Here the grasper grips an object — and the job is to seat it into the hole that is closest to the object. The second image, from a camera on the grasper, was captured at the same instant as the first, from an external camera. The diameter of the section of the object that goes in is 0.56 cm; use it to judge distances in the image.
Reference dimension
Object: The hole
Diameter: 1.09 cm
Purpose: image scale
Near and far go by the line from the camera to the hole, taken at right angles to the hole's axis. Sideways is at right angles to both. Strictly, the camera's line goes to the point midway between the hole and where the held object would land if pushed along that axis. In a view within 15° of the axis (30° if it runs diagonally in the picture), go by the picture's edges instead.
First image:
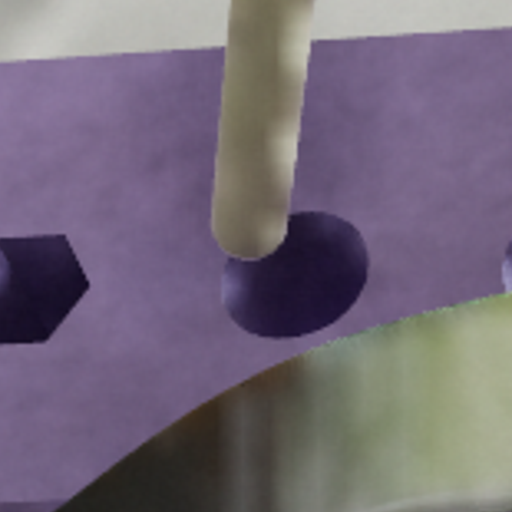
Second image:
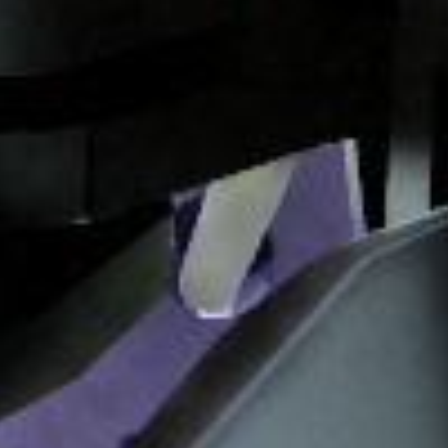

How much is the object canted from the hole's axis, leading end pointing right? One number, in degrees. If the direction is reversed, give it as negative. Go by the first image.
-16
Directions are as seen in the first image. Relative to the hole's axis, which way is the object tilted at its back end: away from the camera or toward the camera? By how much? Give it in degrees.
Toward, 12 degrees
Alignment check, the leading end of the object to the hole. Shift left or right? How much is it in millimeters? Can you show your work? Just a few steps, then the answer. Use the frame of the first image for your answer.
Leading end at [247, 234], hole at [294, 274]
Gap along the axis ≈ 5.2 mm
Pushed straight in, it lands at [268, 275]
Its miss has a component of 24.1 px left
Scale that way ≈ 14.0 px/mm
Offset = 24.1 / 14.0 = 1.7 mm
So: Right, 1.7 mm
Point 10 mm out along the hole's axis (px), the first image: [255, 194]
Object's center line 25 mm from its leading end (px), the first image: [268, 40]
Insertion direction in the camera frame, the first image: [0.28, 0.50, 0.82]
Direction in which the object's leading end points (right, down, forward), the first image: [-0.06, 0.45, 0.89]
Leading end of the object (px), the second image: [207, 286]
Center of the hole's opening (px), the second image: [215, 256]
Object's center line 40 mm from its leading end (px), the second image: [244, 191]
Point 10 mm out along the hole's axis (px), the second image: [210, 272]
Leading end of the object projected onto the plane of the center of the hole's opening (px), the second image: [209, 277]
